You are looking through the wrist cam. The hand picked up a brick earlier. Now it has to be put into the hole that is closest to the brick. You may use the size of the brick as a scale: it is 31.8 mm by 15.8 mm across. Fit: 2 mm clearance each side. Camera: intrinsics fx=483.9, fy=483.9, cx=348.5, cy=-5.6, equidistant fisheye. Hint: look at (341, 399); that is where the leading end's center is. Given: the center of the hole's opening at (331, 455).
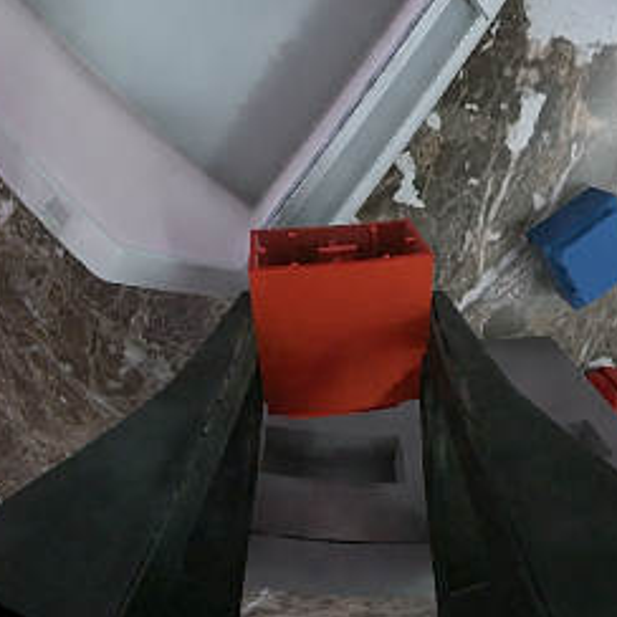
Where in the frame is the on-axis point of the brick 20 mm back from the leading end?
(339, 337)

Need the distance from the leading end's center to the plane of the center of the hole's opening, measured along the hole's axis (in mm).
25

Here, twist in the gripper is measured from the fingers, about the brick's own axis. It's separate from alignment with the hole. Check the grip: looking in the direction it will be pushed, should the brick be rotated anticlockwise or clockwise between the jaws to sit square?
It should be rotated clockwise between the jaws.

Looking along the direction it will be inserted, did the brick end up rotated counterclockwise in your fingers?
Yes

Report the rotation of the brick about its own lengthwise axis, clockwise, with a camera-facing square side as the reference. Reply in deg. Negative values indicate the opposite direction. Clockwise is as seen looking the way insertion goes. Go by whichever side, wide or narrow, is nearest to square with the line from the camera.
-7.2

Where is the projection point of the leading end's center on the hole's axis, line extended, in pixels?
(340, 385)

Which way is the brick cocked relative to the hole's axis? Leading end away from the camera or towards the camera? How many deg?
11.0 degrees away

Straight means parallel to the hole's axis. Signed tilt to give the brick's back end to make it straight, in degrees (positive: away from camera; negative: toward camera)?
+11.0°

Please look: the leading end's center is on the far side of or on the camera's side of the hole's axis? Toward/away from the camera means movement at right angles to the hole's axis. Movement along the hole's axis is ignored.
Camera's side

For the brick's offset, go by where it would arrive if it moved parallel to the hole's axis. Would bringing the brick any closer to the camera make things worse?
Yes

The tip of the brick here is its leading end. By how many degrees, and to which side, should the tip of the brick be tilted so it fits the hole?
5.6° to the left

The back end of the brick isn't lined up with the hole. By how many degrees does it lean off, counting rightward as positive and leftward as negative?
-5.6°

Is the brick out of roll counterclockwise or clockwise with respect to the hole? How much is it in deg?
9.8 degrees counterclockwise

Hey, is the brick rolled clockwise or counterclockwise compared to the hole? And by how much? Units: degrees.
9.8 degrees counterclockwise

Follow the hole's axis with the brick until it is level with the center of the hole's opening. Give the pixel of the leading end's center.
(332, 469)

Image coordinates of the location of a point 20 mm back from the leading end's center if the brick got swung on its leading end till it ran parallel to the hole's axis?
(350, 327)

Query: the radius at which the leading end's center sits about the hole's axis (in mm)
6

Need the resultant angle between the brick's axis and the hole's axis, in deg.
12.4
